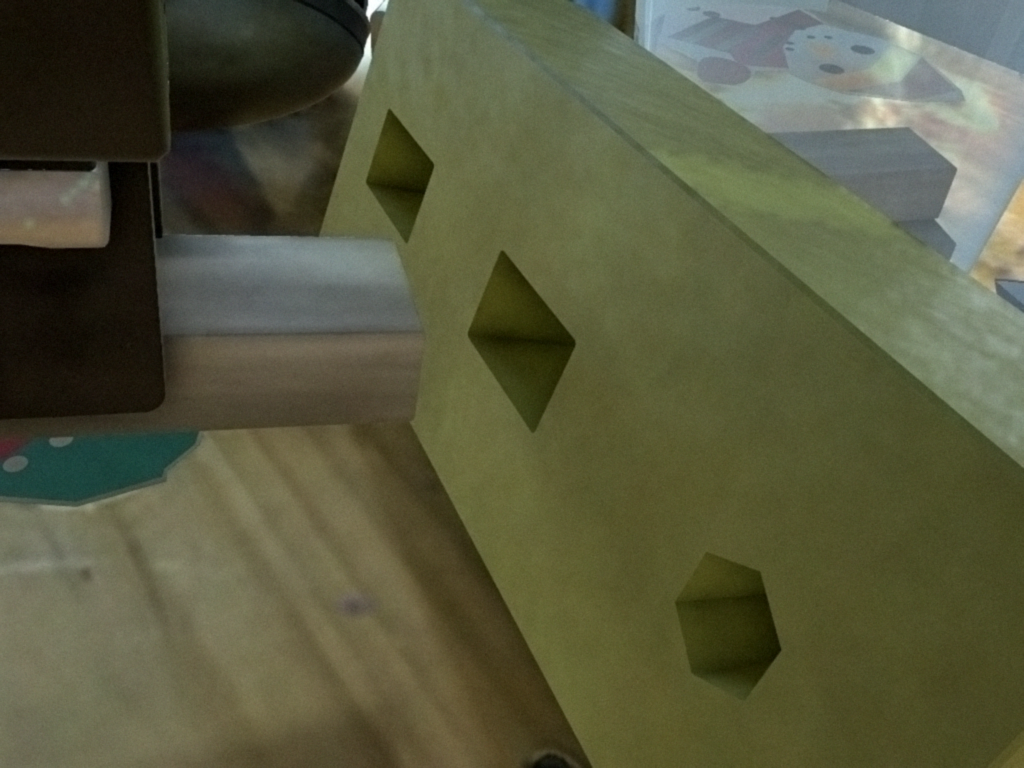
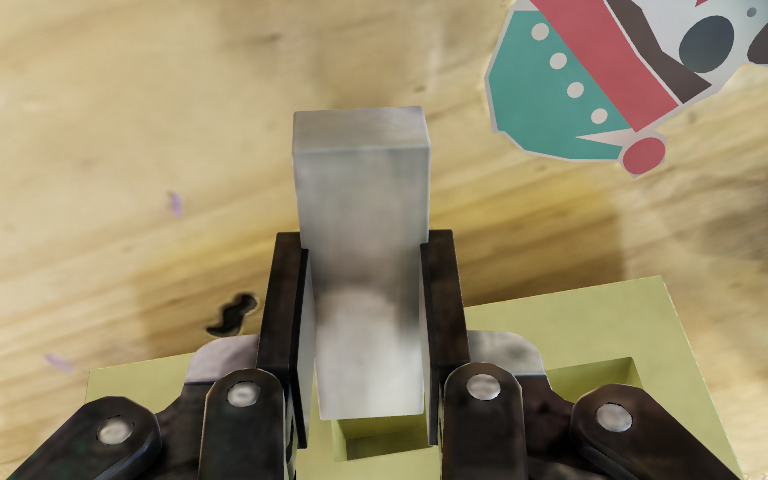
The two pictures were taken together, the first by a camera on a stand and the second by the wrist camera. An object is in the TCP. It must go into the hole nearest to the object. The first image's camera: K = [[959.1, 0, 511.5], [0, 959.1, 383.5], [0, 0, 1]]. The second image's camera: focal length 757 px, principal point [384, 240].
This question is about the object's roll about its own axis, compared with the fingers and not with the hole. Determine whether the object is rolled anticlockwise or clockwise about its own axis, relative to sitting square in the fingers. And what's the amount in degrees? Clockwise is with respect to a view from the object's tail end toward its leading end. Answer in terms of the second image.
3 degrees anticlockwise
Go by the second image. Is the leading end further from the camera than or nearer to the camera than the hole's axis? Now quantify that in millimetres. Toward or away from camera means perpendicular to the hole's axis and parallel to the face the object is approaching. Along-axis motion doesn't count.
0 mm
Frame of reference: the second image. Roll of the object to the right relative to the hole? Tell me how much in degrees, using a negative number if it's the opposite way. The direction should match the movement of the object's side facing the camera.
-1
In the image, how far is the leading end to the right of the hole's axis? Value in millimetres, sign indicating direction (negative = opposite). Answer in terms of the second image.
0
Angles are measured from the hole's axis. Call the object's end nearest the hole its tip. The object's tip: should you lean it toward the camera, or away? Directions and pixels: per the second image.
away
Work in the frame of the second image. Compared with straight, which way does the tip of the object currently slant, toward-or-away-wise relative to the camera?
Toward the camera
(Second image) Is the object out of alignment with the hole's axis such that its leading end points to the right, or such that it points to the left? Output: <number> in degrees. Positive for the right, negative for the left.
-10
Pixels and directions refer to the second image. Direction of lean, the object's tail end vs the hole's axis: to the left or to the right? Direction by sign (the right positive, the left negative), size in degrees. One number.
10
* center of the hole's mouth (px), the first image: [516, 338]
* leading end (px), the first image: [404, 326]
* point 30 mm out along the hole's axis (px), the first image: [328, 320]
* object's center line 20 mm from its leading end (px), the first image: [256, 328]
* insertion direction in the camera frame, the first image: [0.84, 0.06, 0.53]
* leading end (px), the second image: [370, 394]
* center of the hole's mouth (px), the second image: [380, 425]
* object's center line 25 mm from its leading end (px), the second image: [367, 321]
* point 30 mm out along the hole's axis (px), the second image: [362, 372]
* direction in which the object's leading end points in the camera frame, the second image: [0.01, 0.78, 0.63]
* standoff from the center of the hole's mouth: 19 mm
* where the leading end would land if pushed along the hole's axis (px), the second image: [381, 425]
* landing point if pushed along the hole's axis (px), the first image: [516, 337]
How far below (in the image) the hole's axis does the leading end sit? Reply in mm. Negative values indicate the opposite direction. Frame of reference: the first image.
0
